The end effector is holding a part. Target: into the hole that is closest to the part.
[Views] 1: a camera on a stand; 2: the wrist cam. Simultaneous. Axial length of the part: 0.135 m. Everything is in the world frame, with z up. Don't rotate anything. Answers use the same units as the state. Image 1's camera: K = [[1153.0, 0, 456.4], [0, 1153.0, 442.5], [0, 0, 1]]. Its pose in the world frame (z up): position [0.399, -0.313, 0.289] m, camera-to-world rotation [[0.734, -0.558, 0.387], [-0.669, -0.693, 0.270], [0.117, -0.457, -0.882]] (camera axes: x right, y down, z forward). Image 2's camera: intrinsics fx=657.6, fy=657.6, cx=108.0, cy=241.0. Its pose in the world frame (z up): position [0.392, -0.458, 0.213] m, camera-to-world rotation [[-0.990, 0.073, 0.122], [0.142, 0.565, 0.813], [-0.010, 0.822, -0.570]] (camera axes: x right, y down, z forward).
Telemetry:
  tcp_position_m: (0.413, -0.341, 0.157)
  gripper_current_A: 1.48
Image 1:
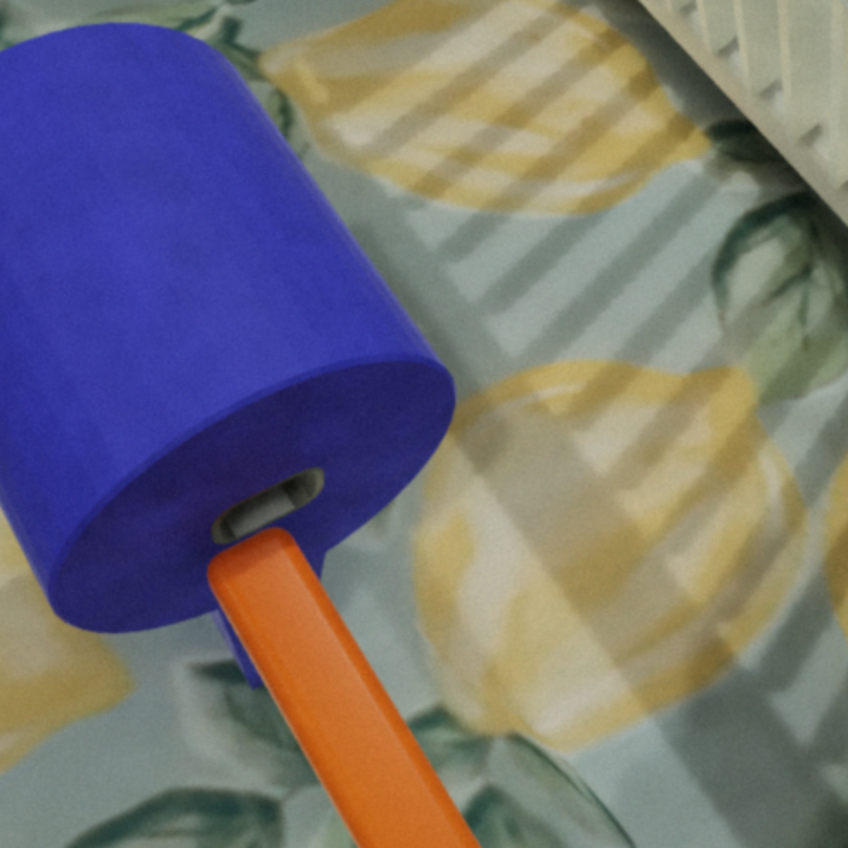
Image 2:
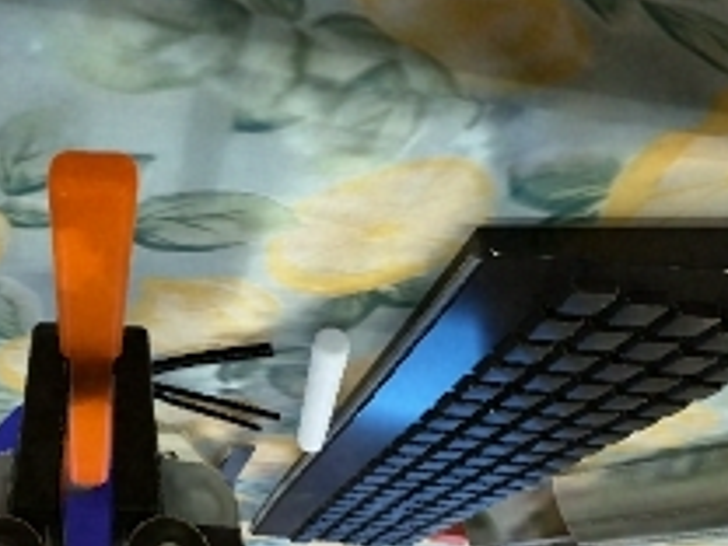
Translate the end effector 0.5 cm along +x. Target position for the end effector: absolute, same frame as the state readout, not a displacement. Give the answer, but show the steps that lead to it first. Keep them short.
Now at (0.413, -0.341, 0.157)
Move by (0.005, 0.000, 0.000)
x: 0.413 + 0.005 = 0.418
y: -0.341 + 0.000 = -0.341
z: 0.157 + 0.000 = 0.157
=> (0.418, -0.341, 0.157)
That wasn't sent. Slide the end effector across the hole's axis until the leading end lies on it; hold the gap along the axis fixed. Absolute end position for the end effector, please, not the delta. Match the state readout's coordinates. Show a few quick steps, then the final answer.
Now at (0.413, -0.341, 0.157)
Move by (0.005, -0.001, 0.000)
x: 0.413 + 0.005 = 0.418
y: -0.341 - 0.001 = -0.342
z: 0.157 + 0.000 = 0.157
=> (0.418, -0.342, 0.157)
